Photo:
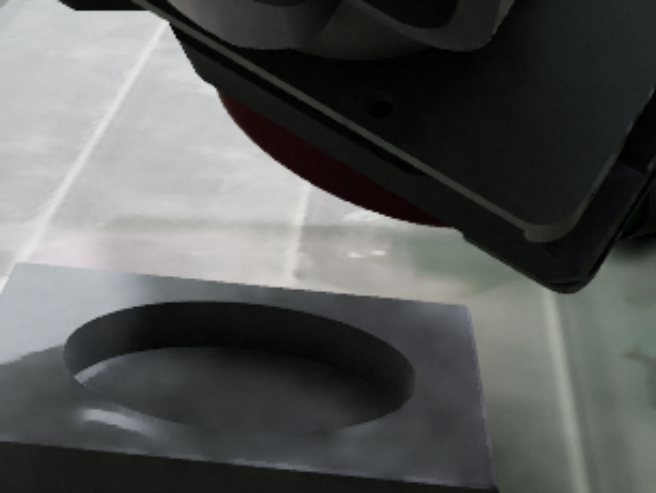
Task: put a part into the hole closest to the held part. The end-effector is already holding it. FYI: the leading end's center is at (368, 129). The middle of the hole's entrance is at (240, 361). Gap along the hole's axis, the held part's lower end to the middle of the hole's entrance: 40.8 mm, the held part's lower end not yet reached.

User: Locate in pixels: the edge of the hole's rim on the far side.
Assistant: (250, 303)
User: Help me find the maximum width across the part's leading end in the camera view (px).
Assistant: 337
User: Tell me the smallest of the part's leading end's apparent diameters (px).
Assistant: 146
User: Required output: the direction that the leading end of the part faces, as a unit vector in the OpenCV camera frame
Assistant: [-0.35, 0.76, 0.55]
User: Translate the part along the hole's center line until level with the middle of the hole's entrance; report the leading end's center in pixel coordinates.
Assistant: (346, 324)
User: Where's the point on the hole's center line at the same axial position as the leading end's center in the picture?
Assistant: (259, 155)
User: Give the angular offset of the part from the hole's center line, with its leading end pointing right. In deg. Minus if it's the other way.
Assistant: -17
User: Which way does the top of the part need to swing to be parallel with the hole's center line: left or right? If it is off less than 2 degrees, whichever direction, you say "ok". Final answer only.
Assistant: Left
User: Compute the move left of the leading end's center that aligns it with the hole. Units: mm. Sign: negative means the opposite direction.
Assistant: 20.1
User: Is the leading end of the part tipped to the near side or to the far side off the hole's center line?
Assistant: Far side
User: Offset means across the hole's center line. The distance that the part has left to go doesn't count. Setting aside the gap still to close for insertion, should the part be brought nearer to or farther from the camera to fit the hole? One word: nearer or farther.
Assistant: nearer
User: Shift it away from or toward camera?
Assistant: Toward
